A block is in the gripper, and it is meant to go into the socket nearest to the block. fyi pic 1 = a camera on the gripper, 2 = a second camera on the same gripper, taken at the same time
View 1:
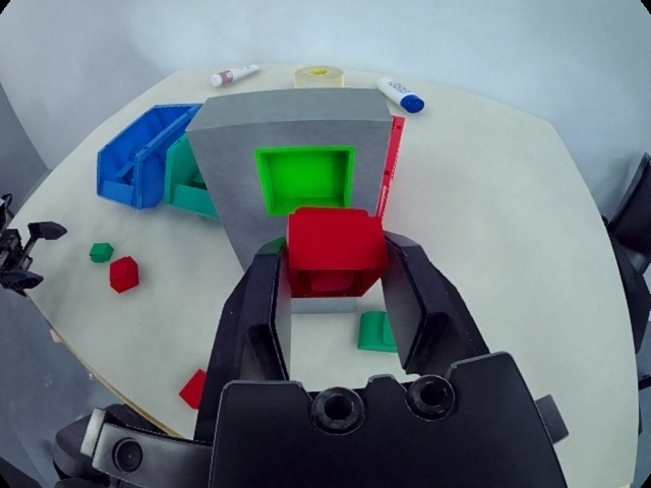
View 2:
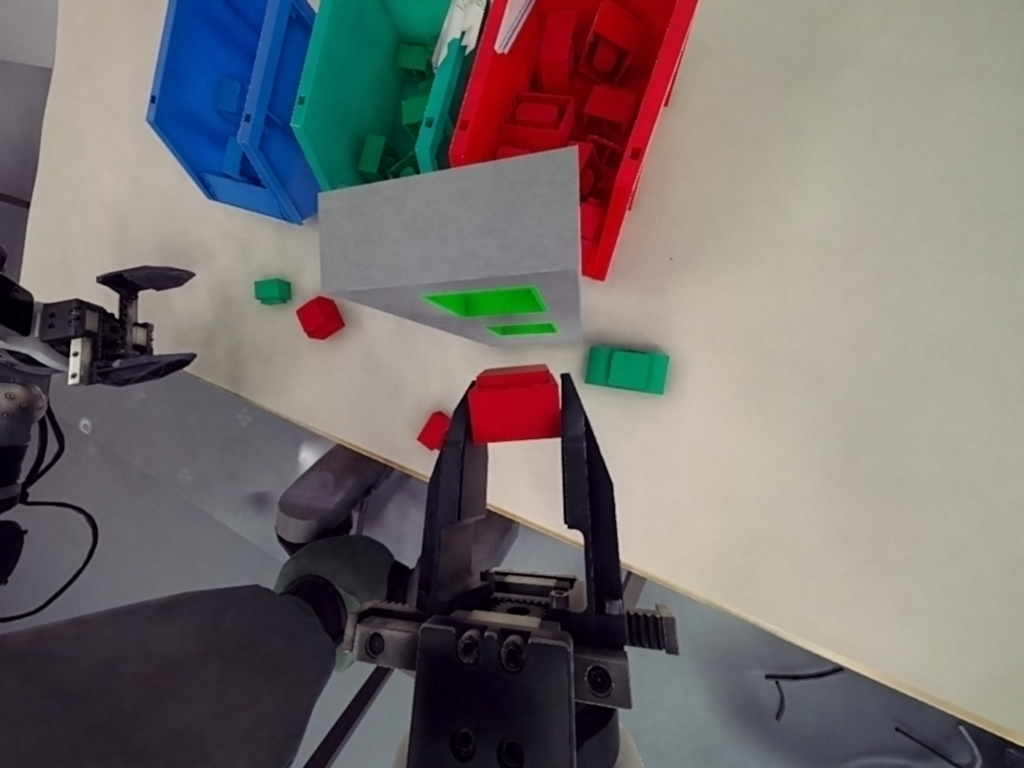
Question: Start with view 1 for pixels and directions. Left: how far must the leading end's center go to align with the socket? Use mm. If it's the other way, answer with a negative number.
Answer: 8.5

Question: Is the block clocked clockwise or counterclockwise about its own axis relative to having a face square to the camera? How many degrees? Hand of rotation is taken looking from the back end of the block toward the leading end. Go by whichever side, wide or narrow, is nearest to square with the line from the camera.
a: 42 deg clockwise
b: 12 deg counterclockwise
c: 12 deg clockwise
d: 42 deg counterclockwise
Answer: c

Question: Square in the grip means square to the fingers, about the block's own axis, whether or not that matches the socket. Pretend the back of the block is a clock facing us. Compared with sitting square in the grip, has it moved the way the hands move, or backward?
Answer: It has moved the way the hands move, 10°.

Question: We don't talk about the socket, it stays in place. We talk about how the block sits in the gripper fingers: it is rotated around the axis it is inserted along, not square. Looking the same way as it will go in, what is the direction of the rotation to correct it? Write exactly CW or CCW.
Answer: CCW

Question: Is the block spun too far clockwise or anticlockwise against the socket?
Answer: clockwise

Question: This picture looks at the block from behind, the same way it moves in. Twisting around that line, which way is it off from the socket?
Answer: Clockwise.

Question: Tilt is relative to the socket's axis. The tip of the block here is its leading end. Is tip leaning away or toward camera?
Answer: toward
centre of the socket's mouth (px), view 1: (306, 184)
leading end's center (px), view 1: (327, 226)
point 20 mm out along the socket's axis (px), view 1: (305, 218)
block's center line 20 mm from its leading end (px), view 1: (331, 276)
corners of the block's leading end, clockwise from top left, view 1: (295, 205), (370, 208), (351, 243), (290, 242)
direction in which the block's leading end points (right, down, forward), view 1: [-0.06, -0.89, 0.46]
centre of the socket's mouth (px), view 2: (491, 305)
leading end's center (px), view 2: (513, 369)
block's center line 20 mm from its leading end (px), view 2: (518, 419)
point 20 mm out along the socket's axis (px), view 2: (492, 356)
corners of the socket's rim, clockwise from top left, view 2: (426, 297), (529, 288), (543, 311), (465, 316)
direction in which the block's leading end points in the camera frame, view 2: [-0.10, -0.98, -0.16]
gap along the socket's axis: 25.3 mm
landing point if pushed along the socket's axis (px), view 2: (512, 303)
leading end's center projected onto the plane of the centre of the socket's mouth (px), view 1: (325, 182)
